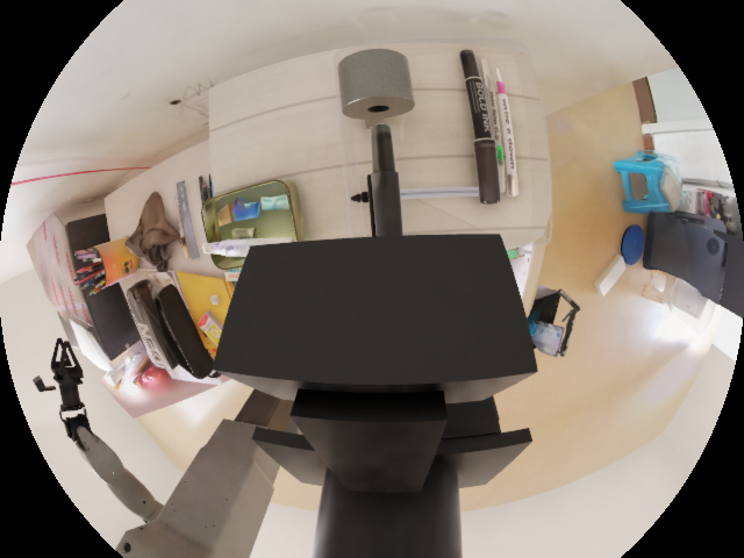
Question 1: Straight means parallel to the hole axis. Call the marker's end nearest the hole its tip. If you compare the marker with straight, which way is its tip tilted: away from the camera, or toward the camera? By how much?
Away from the camera, 6 degrees
